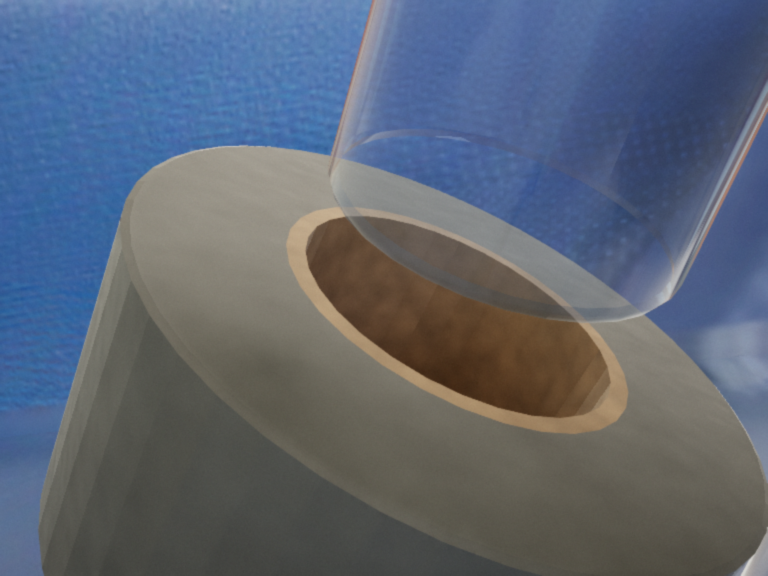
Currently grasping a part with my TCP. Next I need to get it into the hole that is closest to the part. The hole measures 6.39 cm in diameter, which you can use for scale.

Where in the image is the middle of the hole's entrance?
(461, 303)
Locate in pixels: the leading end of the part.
(502, 214)
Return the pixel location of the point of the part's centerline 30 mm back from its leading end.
(566, 45)
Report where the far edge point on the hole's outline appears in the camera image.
(487, 254)
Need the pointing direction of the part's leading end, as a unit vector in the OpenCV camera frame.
[-0.24, 0.81, 0.54]
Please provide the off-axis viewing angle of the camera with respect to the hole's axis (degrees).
67°
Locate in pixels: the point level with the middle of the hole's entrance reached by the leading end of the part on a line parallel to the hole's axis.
(449, 311)
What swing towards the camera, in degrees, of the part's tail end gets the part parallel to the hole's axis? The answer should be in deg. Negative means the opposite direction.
-9
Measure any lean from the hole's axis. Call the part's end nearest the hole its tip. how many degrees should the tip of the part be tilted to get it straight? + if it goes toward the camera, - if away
+9°
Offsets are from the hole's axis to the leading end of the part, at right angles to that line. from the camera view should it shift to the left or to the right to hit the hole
to the right
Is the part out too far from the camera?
No
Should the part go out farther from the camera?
Yes
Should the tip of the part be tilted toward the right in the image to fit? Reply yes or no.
no
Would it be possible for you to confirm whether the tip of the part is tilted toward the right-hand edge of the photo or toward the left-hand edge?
It is tilted toward the right-hand edge.
